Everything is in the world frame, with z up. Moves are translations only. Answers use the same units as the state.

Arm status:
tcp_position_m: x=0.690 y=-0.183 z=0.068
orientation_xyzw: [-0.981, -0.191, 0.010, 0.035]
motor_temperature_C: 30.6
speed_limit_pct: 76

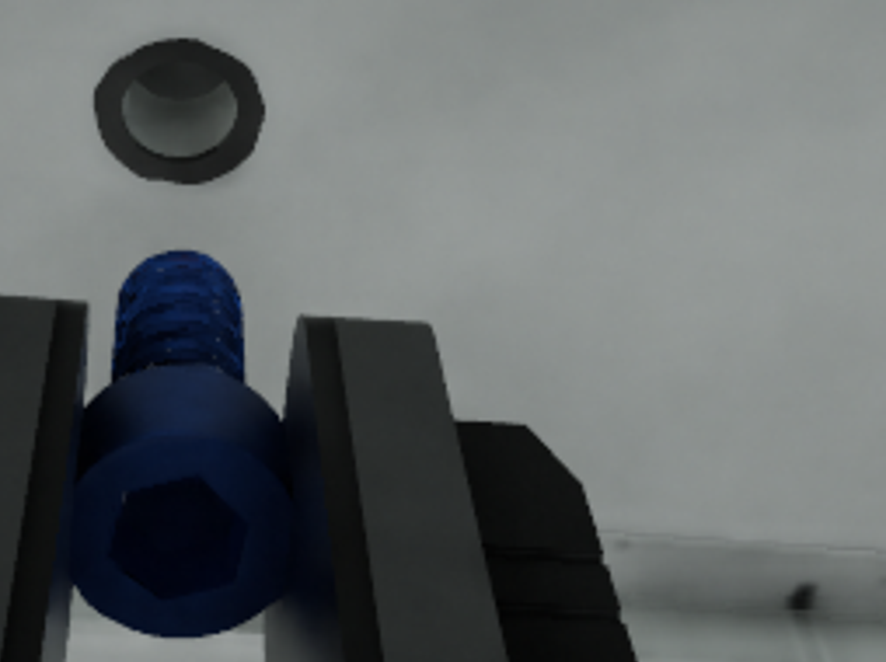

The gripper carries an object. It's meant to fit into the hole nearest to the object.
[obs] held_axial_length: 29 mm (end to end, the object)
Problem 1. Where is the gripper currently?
x=0.690 y=-0.183 z=0.068
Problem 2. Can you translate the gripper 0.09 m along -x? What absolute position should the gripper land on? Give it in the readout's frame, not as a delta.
x=0.600 y=-0.183 z=0.068
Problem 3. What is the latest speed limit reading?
76%
